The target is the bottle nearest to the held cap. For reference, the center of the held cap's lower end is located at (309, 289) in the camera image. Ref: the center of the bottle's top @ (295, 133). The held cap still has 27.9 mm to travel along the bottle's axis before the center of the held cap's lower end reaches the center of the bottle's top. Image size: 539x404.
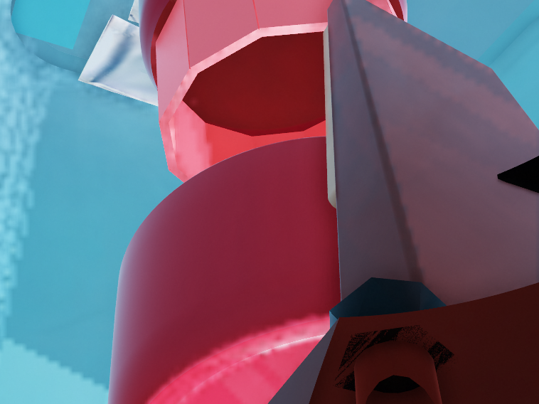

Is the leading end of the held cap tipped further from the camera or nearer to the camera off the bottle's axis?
Further

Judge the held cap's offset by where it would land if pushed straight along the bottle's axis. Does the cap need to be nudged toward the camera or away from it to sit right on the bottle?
Away from it

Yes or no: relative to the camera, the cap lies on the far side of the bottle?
No
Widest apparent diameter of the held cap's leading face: 381 px
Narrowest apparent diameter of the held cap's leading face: 254 px
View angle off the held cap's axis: 49 degrees
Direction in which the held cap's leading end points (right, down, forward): [-0.10, -0.65, 0.75]
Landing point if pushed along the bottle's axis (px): (278, 133)
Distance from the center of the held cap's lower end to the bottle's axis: 2.7 mm
